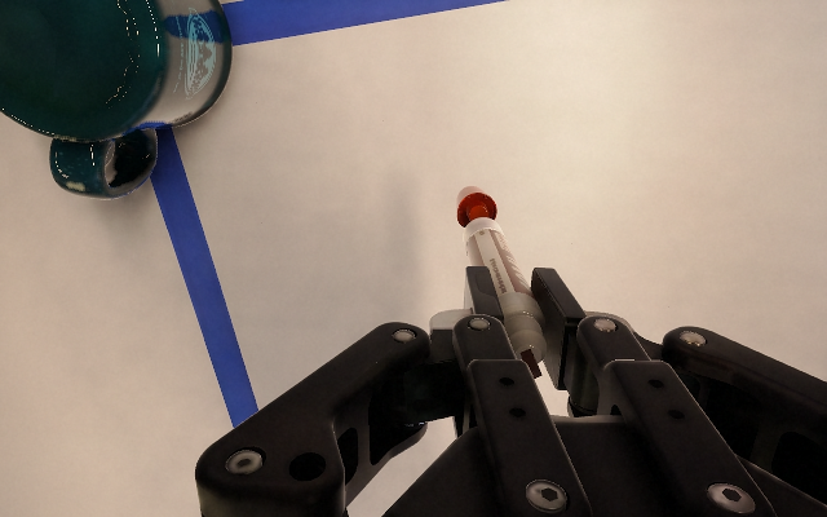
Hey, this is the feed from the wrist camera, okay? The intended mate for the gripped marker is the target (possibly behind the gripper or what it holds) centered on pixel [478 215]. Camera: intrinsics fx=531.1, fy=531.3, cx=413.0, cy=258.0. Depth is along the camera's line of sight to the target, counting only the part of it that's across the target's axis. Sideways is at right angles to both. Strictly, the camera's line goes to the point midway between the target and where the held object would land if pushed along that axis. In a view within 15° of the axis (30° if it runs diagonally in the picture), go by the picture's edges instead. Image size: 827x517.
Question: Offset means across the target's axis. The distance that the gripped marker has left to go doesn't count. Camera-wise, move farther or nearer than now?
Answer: Nearer
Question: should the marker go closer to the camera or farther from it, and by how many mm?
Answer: closer to the camera, 9.0 mm
